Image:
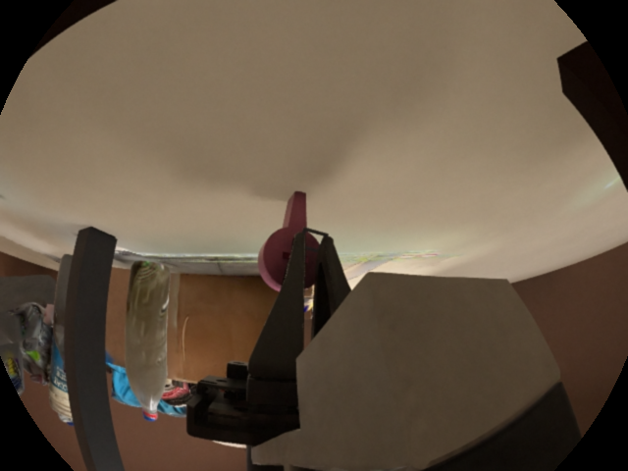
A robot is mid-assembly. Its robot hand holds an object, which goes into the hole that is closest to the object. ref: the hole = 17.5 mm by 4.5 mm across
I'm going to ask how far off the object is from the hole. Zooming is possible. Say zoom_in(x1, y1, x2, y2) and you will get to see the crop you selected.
zoom_in(240, 170, 340, 270)
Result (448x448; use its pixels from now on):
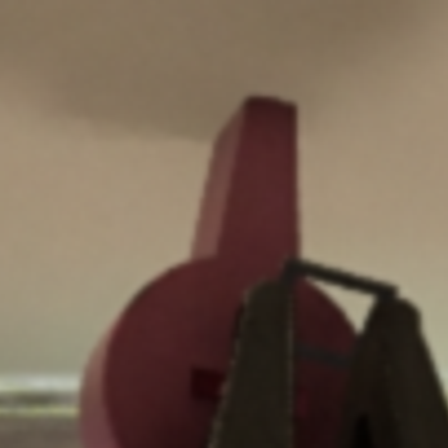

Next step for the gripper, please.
Swing the object's back end 11° to the right and 15° toward the bottom of the picture, pivoting on its leading end. Roll it 12° anticlockwise, as seen from its back end. Move the object 4 mm to the left and 3 mm toward the bottom of the picture. Then slide it straight in.

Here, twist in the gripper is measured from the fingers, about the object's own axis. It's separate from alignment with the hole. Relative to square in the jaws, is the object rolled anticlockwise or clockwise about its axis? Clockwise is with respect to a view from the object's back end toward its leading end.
clockwise

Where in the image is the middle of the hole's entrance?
(249, 392)

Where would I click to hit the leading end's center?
(308, 356)

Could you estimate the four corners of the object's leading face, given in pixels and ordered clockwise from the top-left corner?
(258, 340), (359, 367), (358, 373), (257, 346)

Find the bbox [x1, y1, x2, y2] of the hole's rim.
[189, 366, 307, 417]

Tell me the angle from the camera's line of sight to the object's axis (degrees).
35°

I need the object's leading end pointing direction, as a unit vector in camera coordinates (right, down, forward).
[-0.23, 0.57, 0.79]

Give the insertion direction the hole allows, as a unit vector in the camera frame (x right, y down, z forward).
[-0.43, 0.32, 0.84]

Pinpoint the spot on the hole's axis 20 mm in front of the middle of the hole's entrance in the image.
(308, 354)

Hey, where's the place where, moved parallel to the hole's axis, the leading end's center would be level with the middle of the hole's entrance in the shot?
(276, 377)

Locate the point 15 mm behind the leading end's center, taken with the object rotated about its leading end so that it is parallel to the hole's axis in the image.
(359, 323)
